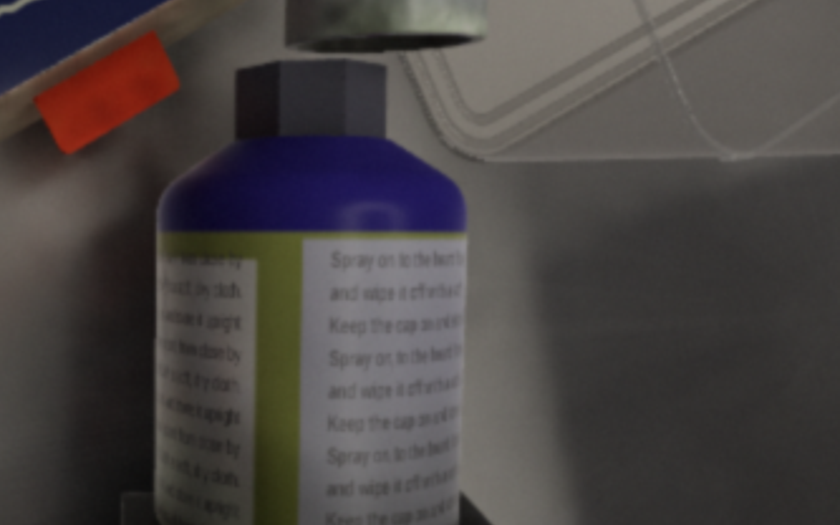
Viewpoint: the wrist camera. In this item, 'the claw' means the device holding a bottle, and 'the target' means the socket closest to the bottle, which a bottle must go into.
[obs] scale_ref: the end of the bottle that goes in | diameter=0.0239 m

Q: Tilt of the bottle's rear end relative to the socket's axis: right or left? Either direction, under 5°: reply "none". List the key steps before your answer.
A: Leading end at (308, 73)
50 mm back along its center line: (304, 370)
If it were straight, that would be at (304, 364)
The difference has a component of 1.0 px right
At about 5.91 px/mm, that's 1.0 / 5.91 = 0.2 mm
Its rear end leans asin(0.2 / 50) = 0° that way
Final answer: none
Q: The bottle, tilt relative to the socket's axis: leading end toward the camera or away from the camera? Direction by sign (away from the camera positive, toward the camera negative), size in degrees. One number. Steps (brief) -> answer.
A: Leading end at (308, 73)
50 mm back along its center line: (304, 370)
If it were straight, that would be at (304, 364)
The difference has a component of 7.8 px toward the camera
At about 1.48 px/mm, that's 7.8 / 1.48 = 5.3 mm
Its rear end leans asin(5.3 / 50) = 6° that way, so its leading end points away from the camera
Final answer: 6
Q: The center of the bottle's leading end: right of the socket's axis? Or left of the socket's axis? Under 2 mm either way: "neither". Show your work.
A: Leading end at (308, 73), socket at (382, 43)
Gap along the axis ≈ 4.0 mm
Pushed straight in, it lands at (309, 48)
Its miss has a component of 73.2 px left
Scale that way ≈ 6.33 px/mm
Offset = 73.2 / 6.33 = 11.6 mm
Final answer: left
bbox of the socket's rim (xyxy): [296, 33, 473, 52]
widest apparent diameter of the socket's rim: 176 px
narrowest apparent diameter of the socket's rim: 16 px
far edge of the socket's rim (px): (379, 51)
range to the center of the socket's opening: 15.4 cm
